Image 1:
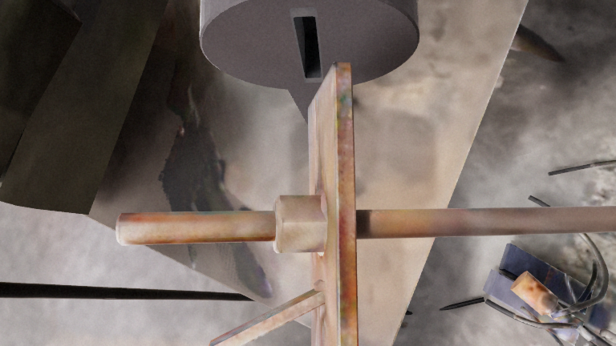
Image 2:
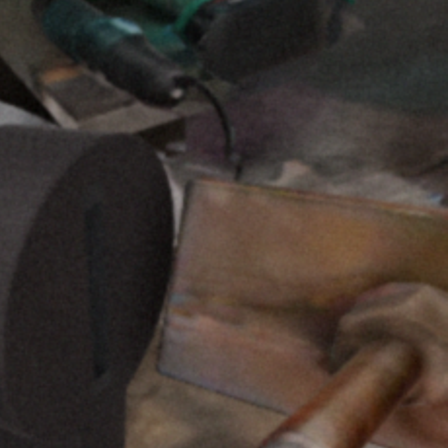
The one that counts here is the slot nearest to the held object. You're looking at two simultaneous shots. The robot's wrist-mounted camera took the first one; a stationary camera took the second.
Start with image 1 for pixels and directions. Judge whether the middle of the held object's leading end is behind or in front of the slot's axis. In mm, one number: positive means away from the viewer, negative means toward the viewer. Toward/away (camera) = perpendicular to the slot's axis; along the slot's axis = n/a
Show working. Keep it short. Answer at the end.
Image 1: leading end at [326, 87], slot at [309, 51]
Image 2: leading end at [174, 278], slot at [98, 295]
Let g be the gap along the axis, d the offset away from image 1's camera, and s the offset to the right in image 1
s ≈ 6.1 mm
In image 1 it looks 12.7 mm out along the axis: 0.9 g + 0.44 d - 0.01 s = 12.7
In image 2 it looks -8.4 mm across the axis (down is positive): 0.84 d - 0.55 s = -8.4
Solving: g = 17.1 mm, d = -6.0 mm
Answer: -6.0

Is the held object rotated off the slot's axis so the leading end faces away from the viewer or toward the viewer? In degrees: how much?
Toward, 2°

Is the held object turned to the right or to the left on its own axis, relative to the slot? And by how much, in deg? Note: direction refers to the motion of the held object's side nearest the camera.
Right, 13°

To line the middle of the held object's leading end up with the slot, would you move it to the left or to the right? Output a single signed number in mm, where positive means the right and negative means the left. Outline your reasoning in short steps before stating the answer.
Leading end at [326, 87], slot at [309, 51]
Gap along the axis ≈ 17.1 mm
Pushed straight in, it lands at [325, 43]
Its miss has a component of 16.0 px to the right
Scale that way ≈ 2.63 px/mm
Offset = 16.0 / 2.63 = 6.1 mm
Answer: -6.1

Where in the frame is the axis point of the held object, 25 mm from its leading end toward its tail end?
[328, 154]

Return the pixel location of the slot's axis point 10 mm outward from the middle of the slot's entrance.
[310, 76]

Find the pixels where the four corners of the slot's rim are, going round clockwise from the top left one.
[292, 17], [315, 15], [321, 77], [305, 78]

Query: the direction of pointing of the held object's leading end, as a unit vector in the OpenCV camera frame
[-0.02, -0.99, 0.15]

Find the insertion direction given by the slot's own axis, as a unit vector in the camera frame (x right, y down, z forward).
[-0.02, -0.98, 0.18]

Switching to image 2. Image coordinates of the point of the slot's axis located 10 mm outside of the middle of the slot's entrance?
[134, 304]

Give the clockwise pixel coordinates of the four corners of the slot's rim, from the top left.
[85, 211], [101, 198], [109, 368], [94, 382]

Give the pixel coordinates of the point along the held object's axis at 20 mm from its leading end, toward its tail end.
[260, 298]

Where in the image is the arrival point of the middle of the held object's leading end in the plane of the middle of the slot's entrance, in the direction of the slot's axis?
[110, 265]
